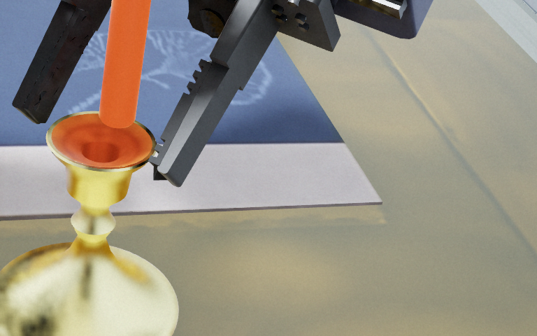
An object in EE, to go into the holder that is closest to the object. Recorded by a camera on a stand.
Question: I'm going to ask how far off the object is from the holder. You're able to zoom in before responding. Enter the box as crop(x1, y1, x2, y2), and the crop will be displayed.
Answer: crop(0, 30, 220, 250)
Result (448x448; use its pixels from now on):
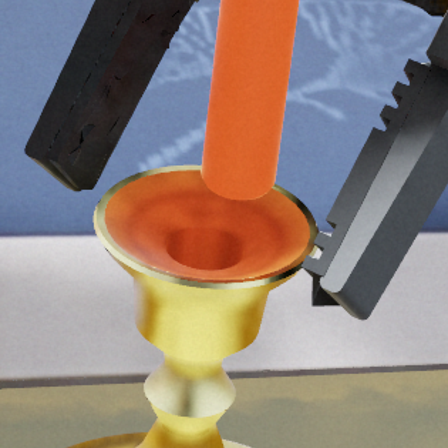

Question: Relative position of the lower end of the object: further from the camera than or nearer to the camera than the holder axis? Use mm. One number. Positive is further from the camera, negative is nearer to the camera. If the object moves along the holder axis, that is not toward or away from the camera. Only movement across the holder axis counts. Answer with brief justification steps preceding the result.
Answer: Bottom at (237, 181), holder at (208, 221)
Gap along the axis ≈ 6.2 mm
Pushed straight in, it lands at (233, 214)
Its miss has a component of 10.2 px further from the camera
Scale that way ≈ 3.35 px/mm
Offset = 10.2 / 3.35 = 3.0 mm
=> 3.0

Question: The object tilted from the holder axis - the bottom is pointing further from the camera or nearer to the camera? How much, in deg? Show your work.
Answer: If it were straight, the object would be seen about 59° from end-on
It's seen about 56° from end-on
Its rear end leans 59 - 56 = 3° nearer to the camera, so its bottom points further from the camera
=> further, 3°

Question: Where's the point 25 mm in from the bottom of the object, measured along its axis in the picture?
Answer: (254, 43)

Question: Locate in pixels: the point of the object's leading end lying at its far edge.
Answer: (239, 160)

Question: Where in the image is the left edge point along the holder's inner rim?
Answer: (108, 210)

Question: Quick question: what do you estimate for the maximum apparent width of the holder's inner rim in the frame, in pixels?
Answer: 199 px

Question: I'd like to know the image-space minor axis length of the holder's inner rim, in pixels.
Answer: 104 px

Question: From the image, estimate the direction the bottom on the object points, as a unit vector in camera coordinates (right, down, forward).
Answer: [-0.18, 0.79, 0.58]

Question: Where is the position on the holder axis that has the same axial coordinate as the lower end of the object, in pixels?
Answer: (211, 188)

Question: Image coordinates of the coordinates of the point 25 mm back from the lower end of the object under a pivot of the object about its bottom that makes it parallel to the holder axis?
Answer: (253, 38)
